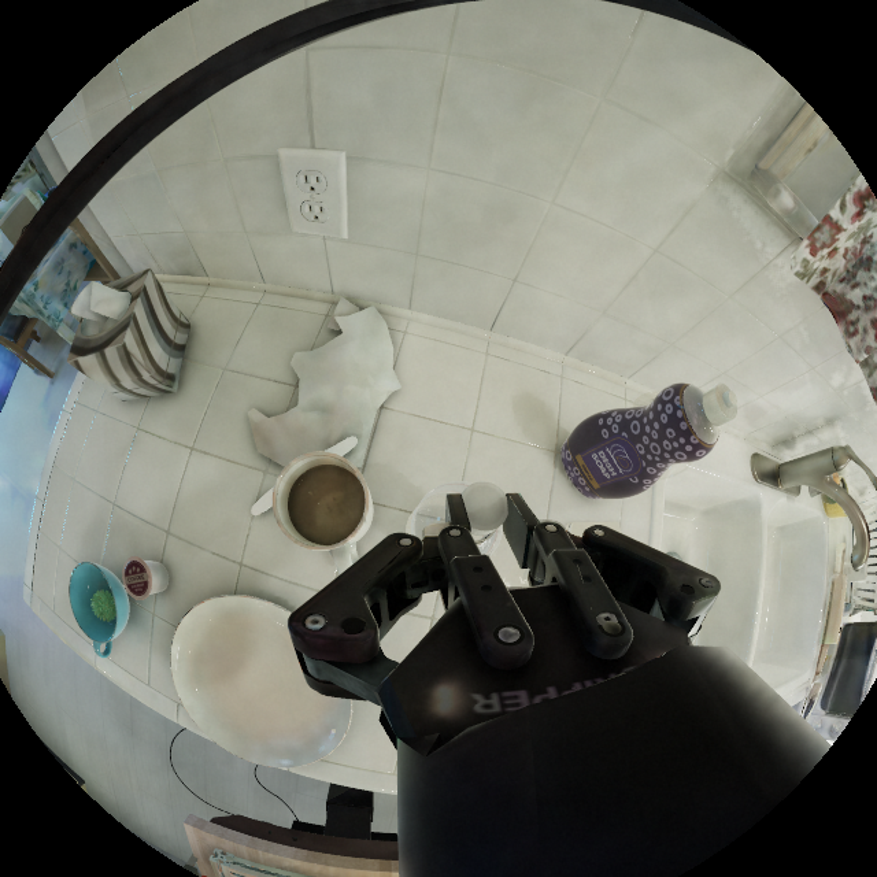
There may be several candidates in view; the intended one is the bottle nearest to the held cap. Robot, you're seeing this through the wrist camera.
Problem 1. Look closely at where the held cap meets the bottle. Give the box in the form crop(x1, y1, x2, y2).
crop(390, 450, 530, 590)
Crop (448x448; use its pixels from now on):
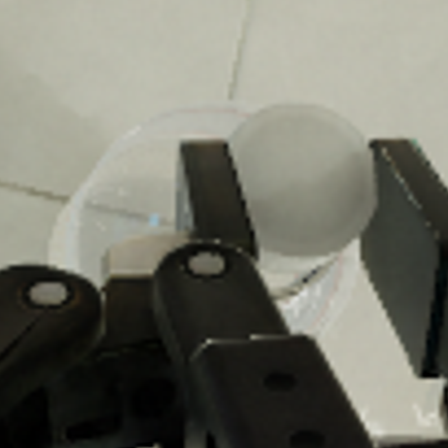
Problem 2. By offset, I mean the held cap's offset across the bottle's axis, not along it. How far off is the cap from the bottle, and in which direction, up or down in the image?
4.1 mm up
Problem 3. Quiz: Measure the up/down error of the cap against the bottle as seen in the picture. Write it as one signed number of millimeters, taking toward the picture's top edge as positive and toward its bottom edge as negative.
+4.1 mm
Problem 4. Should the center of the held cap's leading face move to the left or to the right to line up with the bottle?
Right
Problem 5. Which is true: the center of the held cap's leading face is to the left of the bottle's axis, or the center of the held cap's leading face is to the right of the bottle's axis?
Left
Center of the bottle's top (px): (276, 225)
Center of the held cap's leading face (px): (284, 196)
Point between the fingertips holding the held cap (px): (290, 197)
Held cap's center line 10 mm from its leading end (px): (297, 182)
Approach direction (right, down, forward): [-0.14, 0.29, 0.95]
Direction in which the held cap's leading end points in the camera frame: [-0.08, 0.41, 0.91]
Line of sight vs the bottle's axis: 15 degrees
